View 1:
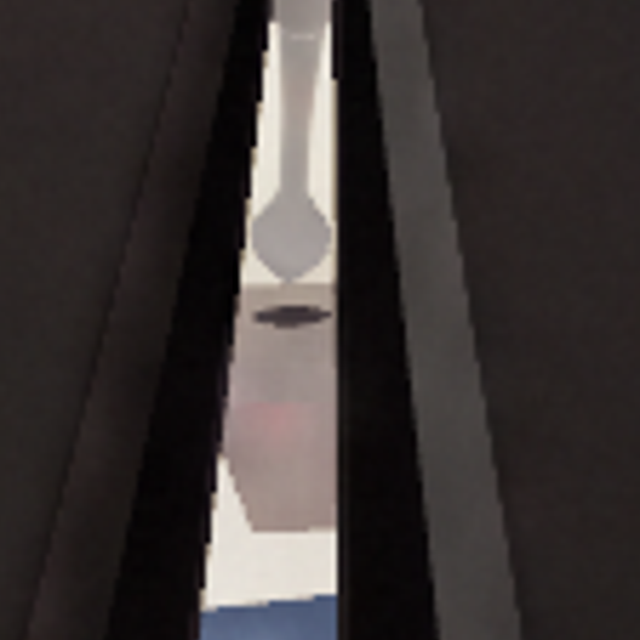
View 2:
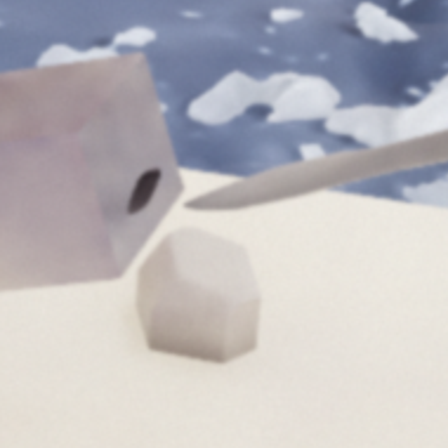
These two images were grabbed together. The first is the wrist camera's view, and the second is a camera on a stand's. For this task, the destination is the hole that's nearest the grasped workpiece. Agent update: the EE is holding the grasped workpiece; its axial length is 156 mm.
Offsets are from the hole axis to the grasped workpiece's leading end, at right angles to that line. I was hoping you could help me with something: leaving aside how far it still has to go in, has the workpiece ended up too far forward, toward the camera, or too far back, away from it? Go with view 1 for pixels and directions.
back
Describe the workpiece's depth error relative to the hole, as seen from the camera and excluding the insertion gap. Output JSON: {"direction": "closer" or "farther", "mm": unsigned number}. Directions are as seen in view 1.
{"direction": "farther", "mm": 1.7}
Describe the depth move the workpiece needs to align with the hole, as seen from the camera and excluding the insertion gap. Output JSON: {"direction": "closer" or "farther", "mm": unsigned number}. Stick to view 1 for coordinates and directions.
{"direction": "closer", "mm": 1.7}
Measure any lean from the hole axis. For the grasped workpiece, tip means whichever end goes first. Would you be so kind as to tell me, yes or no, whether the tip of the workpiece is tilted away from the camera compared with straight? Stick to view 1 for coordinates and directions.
Yes
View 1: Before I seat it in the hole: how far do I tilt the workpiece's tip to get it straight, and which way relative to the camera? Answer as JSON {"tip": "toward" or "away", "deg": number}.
{"tip": "toward", "deg": 12}
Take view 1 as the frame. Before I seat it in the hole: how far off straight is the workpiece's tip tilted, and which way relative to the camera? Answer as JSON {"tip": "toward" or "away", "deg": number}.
{"tip": "away", "deg": 12}
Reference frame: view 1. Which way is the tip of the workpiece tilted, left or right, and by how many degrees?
Left, 7 degrees
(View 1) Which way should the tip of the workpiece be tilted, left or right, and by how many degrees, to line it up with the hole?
Right, 7 degrees
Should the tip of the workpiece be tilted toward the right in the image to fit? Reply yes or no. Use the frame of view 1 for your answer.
yes
